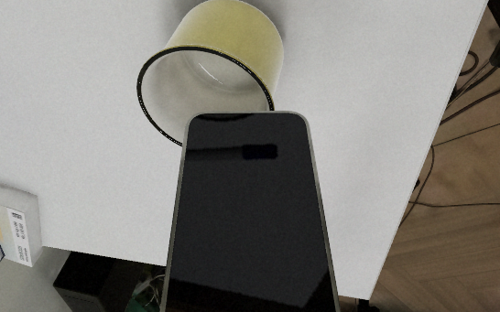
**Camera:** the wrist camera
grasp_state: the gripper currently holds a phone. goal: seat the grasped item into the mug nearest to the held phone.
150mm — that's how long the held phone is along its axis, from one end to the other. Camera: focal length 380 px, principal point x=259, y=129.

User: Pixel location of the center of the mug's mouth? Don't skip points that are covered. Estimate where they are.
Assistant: x=204, y=108

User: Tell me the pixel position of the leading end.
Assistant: x=247, y=114

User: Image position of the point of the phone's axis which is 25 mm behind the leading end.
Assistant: x=248, y=145

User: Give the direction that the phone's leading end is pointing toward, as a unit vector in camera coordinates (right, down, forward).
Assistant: [-0.03, -0.73, 0.68]

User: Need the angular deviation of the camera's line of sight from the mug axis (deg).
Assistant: 44.8°

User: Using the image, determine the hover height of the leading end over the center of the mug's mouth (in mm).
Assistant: 12.5 mm

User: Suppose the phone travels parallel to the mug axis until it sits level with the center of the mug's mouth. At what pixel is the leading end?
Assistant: x=251, y=102

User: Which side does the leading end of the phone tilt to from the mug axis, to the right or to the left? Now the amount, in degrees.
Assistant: left, 12.8°

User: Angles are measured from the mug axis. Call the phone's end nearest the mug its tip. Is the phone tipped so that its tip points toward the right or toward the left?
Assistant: Its tip points toward the left.

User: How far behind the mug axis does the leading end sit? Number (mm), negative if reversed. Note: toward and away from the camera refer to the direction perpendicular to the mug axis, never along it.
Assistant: -20.8

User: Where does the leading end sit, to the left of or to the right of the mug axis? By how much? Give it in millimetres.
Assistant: right, 27.9 mm

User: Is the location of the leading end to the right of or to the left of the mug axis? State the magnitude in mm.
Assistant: right, 27.9 mm
